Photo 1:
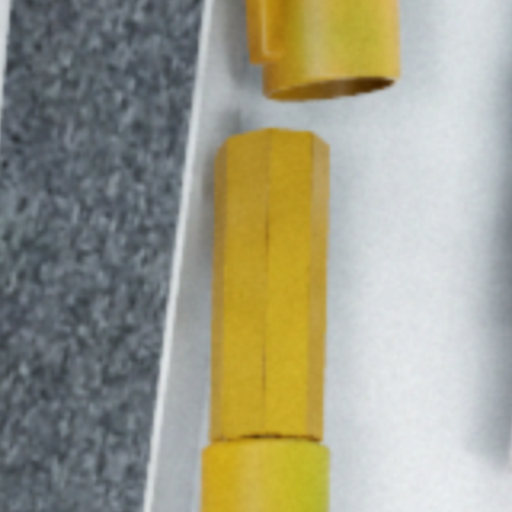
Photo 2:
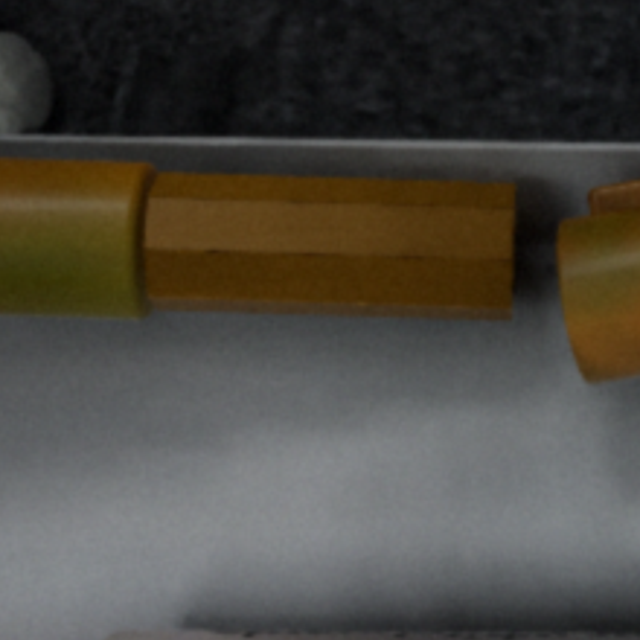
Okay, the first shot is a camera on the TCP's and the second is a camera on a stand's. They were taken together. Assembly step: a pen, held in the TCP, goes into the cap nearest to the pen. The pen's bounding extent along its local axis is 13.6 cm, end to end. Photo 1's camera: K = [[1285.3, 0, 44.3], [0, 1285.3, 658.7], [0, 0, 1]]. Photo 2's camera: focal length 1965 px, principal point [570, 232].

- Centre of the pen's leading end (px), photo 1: [272, 149]
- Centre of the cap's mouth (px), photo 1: [331, 89]
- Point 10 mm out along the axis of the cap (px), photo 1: [333, 178]
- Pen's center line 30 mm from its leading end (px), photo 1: [266, 396]
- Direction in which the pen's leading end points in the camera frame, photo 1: [0.02, -1.00, -0.02]
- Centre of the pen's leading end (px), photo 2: [514, 252]
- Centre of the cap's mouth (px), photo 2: [575, 302]
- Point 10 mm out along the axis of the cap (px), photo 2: [476, 318]
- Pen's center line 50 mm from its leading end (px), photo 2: [12, 237]
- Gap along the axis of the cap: 6 mm
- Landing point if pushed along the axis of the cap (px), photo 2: [572, 242]
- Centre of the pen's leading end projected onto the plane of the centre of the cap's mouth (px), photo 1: [270, 96]
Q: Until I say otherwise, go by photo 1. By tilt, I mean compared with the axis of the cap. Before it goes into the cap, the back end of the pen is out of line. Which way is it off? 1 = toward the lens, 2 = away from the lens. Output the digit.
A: 1
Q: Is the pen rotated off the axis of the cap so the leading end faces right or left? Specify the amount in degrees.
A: Right, 3°
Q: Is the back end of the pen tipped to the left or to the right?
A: left
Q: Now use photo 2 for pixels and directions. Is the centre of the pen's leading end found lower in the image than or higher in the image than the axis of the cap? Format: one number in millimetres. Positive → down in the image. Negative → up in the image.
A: -6
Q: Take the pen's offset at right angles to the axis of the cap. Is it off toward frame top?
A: Yes
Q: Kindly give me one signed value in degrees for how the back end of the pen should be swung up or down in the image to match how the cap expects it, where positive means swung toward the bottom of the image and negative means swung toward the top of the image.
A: +11°
